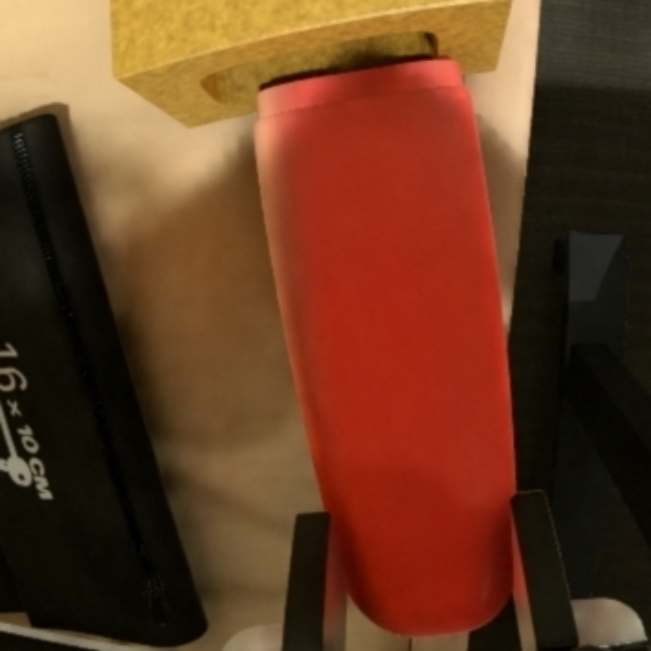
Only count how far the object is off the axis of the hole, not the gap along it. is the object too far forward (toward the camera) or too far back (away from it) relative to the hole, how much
too far back, 7.6 mm
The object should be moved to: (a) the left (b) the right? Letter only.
a
